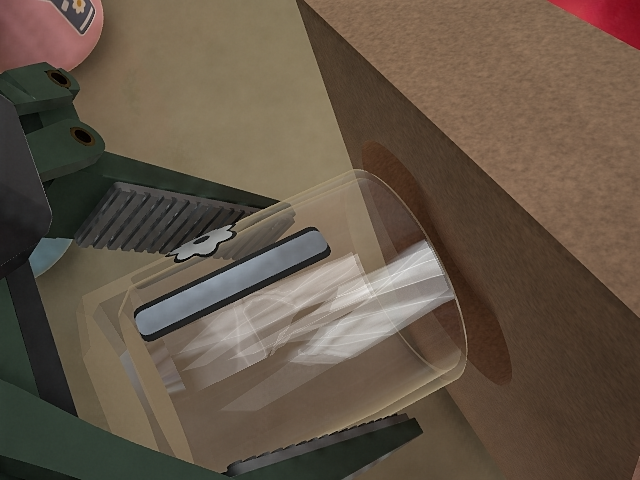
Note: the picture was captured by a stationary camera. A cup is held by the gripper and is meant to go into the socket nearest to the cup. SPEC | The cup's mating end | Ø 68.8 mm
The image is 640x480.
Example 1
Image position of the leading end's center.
(398, 274)
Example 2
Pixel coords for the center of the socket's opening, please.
(428, 262)
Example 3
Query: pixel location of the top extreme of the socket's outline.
(362, 147)
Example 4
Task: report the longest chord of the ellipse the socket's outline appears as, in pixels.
282 px
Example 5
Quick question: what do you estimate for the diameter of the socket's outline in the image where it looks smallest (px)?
59 px
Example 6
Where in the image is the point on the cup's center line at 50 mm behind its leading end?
(247, 349)
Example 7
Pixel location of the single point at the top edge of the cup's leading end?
(347, 174)
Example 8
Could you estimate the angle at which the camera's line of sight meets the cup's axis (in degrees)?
71°
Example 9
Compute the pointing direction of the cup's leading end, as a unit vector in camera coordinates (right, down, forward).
[0.88, -0.41, 0.23]
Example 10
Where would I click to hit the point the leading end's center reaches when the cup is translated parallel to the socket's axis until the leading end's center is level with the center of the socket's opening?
(416, 264)
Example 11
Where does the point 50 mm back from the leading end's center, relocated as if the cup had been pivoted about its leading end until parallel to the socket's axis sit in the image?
(251, 355)
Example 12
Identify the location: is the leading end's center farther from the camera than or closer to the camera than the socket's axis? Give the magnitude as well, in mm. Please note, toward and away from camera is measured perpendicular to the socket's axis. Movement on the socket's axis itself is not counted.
farther, 16.5 mm
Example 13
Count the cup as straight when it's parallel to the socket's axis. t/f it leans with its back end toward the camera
true
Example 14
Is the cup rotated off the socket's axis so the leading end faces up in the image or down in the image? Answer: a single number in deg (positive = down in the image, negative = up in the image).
+2
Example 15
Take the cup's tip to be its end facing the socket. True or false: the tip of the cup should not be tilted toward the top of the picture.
False
